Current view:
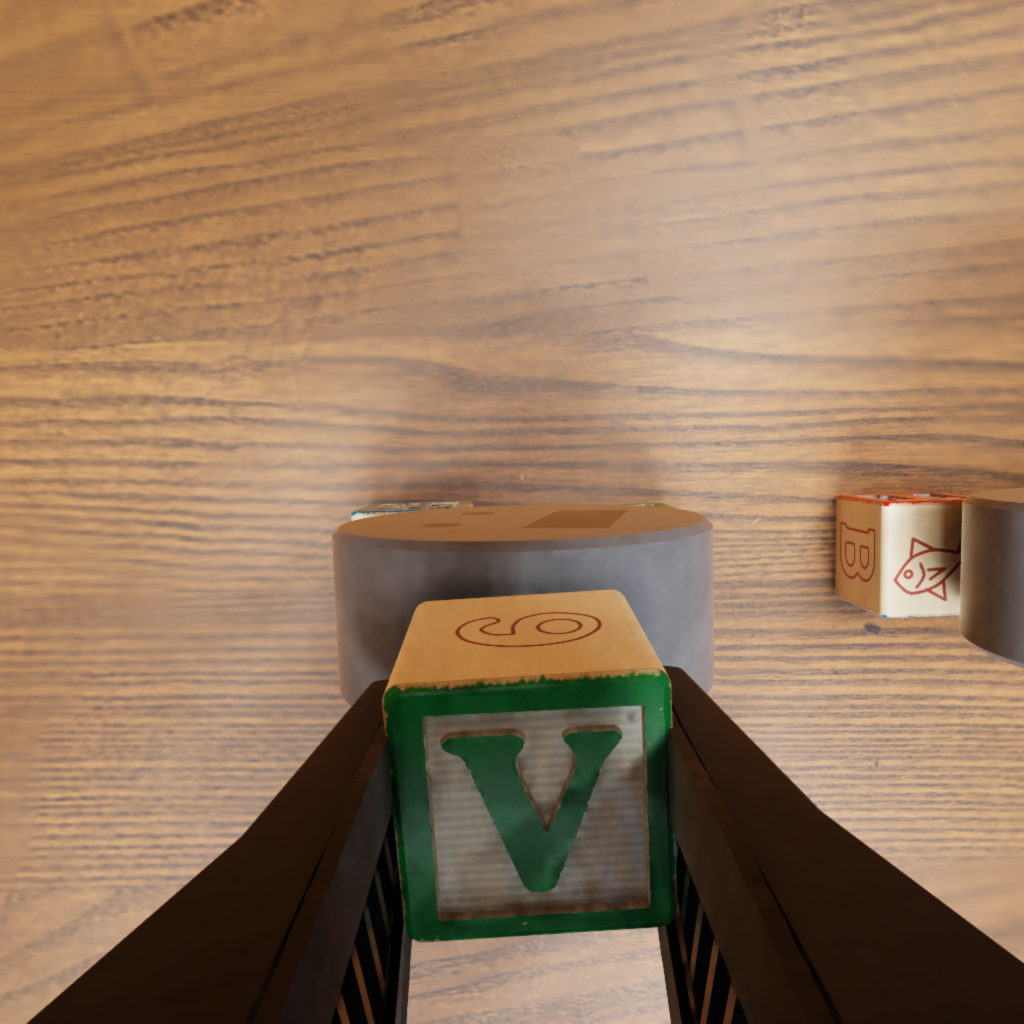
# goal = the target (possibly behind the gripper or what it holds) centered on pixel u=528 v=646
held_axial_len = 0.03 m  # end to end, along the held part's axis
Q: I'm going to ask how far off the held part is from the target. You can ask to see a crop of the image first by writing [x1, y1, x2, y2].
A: [230, 450, 730, 950]
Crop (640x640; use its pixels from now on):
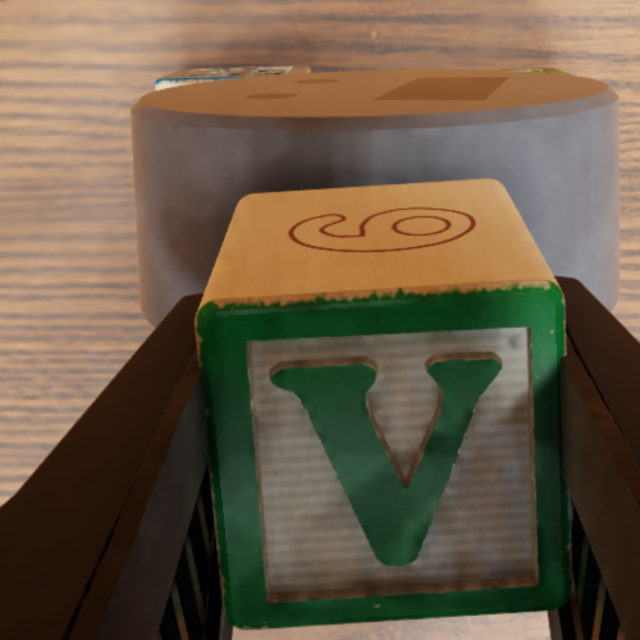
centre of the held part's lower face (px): [378, 310]
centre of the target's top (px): [382, 251]
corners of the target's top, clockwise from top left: [306, 123], [450, 118], [456, 376], [316, 380]
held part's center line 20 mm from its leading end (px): [384, 402]
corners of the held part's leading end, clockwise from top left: [234, 192], [505, 175], [514, 423], [257, 440]
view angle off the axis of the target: 15 degrees
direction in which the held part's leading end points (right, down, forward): [-0.01, -0.18, 0.98]
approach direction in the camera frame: [0.00, -0.09, 1.00]
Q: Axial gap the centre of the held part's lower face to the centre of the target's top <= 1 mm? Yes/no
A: no
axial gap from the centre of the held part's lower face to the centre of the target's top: 11 mm
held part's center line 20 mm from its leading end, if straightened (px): [383, 382]
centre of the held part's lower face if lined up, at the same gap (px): [385, 277]
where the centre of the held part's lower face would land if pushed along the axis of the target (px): [376, 281]
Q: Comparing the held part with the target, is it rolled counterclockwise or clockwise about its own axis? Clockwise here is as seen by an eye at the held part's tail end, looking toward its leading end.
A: counterclockwise
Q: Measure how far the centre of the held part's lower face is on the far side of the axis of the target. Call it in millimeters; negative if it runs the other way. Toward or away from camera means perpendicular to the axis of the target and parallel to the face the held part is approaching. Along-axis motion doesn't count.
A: 4
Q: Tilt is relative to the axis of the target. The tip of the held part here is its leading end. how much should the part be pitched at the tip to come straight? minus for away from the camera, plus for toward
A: -5°
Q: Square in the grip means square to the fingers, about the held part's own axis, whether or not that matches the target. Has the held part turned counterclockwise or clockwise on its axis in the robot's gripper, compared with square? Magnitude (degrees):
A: 1 degree counterclockwise
